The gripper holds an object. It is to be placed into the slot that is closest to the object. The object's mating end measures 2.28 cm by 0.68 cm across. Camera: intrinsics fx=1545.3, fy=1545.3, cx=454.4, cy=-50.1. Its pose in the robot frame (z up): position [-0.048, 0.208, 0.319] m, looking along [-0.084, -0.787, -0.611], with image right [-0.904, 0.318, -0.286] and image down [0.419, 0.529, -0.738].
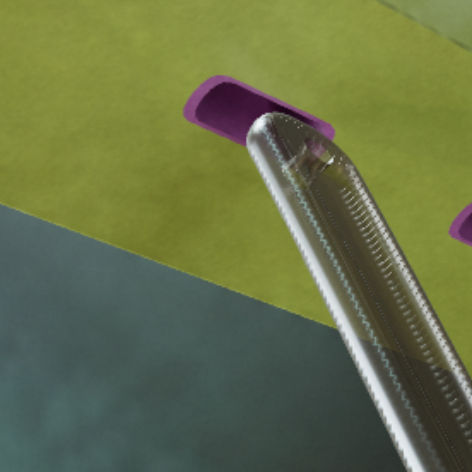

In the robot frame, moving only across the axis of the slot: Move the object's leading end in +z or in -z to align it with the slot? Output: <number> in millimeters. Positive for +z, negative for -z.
0
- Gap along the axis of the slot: 5 mm
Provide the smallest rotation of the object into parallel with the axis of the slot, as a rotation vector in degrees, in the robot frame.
[0, 0, -4]
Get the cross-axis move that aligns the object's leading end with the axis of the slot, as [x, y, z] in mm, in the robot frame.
[4.0, 0.0, 0.2]
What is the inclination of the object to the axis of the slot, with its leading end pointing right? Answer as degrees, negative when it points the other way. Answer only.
-4
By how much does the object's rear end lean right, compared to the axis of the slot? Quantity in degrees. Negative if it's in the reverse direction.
4
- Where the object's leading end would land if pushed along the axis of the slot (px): [282, 114]
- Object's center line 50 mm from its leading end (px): [385, 319]
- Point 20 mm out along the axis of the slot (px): [286, 195]
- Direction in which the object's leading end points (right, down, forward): [-0.38, -0.49, 0.78]
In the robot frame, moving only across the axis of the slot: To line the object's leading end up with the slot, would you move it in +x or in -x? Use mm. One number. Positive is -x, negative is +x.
-4
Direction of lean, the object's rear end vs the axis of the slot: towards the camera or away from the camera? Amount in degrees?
Towards, 1 degree
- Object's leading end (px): [287, 129]
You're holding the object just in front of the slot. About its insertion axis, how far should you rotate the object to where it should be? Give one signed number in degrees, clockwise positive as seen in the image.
-2°
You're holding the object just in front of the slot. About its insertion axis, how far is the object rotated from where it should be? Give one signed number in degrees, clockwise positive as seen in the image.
+2°
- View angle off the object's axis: 41 degrees
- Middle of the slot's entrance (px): [261, 122]
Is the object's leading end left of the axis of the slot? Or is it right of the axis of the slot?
Right
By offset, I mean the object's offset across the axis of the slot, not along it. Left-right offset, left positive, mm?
-4 mm
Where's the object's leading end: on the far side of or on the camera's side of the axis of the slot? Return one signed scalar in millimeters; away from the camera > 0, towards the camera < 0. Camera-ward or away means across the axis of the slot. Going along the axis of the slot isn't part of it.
0
